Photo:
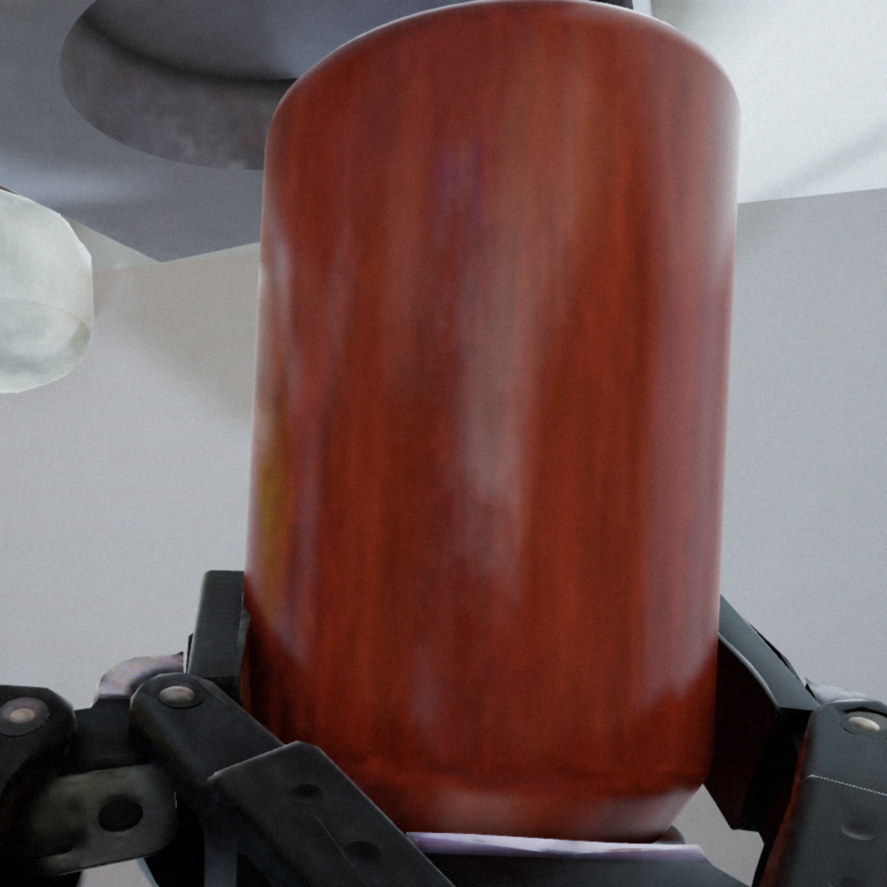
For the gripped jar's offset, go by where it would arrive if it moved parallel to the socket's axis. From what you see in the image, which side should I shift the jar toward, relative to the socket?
The left
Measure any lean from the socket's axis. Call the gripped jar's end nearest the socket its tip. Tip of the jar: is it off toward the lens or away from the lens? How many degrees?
Away from the lens, 5.2°
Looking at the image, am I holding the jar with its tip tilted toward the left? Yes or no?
No
